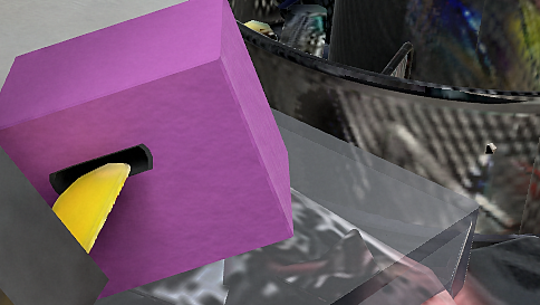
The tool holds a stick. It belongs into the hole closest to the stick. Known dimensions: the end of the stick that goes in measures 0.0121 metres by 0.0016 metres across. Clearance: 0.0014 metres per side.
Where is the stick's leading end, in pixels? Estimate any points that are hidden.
(104, 167)
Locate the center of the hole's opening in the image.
(102, 170)
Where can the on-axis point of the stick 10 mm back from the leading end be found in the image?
(84, 203)
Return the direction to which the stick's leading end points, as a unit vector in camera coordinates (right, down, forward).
[0.07, -0.50, 0.86]
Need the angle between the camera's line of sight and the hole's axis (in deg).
30
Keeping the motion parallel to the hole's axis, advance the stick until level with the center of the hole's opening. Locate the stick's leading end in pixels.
(104, 168)
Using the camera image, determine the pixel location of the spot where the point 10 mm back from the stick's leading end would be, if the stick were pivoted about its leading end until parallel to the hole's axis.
(97, 200)
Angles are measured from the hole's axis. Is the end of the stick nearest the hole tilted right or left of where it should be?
right
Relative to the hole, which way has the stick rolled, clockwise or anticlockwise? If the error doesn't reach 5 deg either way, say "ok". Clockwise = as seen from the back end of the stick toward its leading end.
anticlockwise
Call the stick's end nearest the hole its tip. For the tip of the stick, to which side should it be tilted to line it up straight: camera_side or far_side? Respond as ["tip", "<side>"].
["tip", "far_side"]
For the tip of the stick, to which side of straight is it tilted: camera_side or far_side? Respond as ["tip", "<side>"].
["tip", "camera_side"]
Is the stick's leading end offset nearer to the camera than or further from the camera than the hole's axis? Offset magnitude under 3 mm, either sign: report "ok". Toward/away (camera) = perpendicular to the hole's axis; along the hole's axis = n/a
ok
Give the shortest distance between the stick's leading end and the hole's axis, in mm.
0.6
